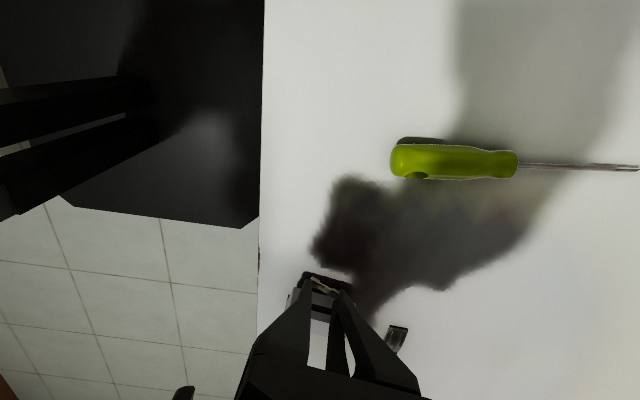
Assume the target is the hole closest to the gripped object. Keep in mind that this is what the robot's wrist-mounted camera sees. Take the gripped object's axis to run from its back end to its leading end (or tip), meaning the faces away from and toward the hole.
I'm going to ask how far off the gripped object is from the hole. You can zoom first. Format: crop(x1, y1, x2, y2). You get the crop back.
crop(260, 260, 360, 360)
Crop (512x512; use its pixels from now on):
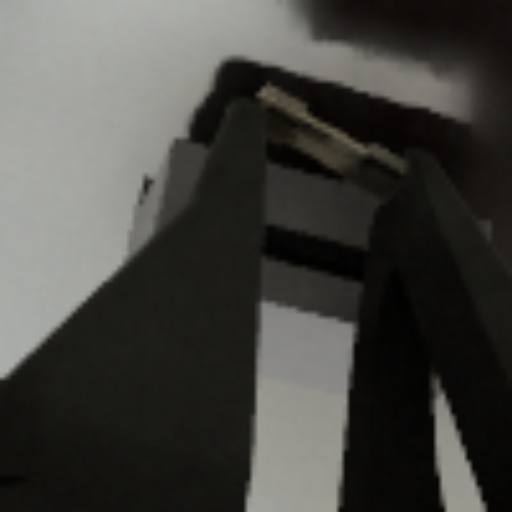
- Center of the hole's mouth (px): [302, 249]
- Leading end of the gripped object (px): [314, 158]
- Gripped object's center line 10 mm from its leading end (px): [336, 132]
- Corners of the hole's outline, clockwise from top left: [230, 215], [378, 254], [375, 284], [224, 244]
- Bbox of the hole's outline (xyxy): [224, 215, 378, 284]
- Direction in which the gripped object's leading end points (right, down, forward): [-0.27, 0.56, 0.78]
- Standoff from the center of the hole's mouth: 20.8 mm
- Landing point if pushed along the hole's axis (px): [273, 219]
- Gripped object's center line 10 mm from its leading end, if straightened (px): [336, 125]
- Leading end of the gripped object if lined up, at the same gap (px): [346, 190]
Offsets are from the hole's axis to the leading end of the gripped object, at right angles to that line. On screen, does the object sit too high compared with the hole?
Yes
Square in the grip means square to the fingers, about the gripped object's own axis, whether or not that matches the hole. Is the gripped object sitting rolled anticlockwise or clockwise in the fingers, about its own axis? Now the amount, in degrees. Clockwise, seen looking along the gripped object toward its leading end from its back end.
Clockwise, 13 deg
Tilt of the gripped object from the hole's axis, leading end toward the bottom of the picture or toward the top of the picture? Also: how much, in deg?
Up, 6 deg
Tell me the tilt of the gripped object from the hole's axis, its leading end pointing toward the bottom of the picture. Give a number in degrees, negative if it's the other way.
-6
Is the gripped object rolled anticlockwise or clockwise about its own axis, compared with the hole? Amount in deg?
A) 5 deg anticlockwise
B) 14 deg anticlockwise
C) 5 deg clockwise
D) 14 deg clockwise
D
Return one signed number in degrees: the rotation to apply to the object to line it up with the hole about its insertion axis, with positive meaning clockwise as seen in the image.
-14
